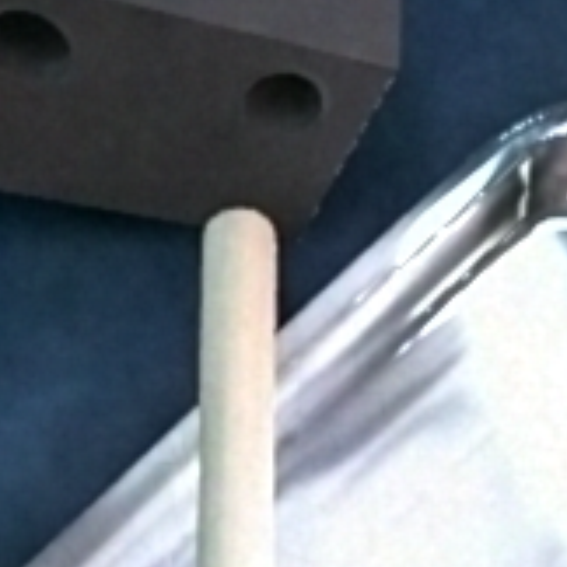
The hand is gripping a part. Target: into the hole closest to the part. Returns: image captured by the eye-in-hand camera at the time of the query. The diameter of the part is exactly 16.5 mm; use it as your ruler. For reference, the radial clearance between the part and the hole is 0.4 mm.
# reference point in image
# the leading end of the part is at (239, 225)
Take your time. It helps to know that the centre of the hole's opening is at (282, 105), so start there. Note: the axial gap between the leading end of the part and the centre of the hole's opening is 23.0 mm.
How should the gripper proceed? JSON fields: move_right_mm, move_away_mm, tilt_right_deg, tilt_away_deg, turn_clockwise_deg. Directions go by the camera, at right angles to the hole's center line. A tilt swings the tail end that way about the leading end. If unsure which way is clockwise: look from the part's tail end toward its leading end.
{"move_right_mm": 9.3, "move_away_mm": -7.3, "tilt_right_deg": 0, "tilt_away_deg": 1, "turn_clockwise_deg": 0}
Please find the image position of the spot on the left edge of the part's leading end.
(207, 225)
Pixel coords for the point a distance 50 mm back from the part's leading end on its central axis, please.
(236, 435)
